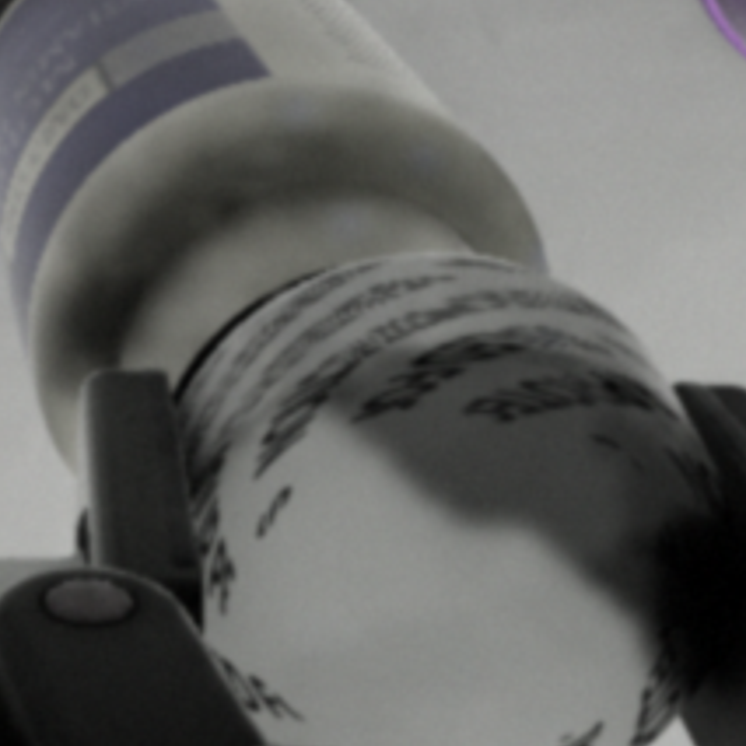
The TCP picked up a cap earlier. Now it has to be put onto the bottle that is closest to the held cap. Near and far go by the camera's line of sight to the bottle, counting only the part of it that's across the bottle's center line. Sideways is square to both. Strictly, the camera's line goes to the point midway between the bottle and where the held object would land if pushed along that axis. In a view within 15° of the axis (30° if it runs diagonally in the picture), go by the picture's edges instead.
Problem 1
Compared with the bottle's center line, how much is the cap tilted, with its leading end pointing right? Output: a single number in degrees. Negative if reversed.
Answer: 7.5
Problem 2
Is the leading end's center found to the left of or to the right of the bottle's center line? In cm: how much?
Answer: 0.3 cm right
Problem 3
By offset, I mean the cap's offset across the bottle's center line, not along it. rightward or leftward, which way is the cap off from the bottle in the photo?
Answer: rightward
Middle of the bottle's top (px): (362, 457)
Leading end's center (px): (415, 480)
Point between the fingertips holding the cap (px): (403, 483)
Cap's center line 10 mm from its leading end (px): (437, 551)
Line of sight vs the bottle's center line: 32.5°
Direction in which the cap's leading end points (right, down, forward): [0.01, -0.40, 0.92]
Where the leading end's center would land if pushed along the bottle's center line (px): (391, 440)
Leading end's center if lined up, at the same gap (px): (385, 497)
